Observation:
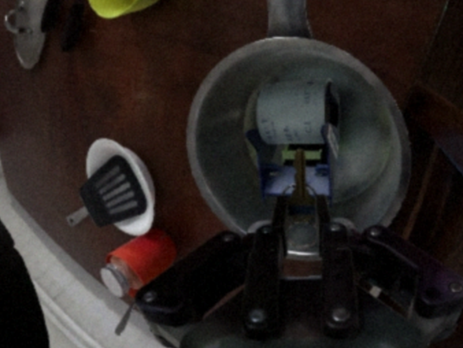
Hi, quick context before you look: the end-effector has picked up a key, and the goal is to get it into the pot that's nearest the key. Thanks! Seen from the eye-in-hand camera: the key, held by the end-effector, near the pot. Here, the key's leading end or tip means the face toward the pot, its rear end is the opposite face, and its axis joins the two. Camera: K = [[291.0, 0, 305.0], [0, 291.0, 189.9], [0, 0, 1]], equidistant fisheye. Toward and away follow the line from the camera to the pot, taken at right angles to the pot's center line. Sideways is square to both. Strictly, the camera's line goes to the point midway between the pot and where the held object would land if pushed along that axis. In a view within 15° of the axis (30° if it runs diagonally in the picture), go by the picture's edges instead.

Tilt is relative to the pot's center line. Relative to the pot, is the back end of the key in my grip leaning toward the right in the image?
Yes

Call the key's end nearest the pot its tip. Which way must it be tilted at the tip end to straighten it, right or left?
right

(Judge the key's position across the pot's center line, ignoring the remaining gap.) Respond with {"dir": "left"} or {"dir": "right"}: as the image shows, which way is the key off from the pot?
{"dir": "right"}

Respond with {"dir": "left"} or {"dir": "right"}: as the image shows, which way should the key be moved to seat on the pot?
{"dir": "left"}

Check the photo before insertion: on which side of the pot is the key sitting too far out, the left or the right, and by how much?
The right, 28 mm

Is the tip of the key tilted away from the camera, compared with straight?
Yes

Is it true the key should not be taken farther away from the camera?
Yes

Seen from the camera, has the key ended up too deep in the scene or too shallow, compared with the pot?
Too deep
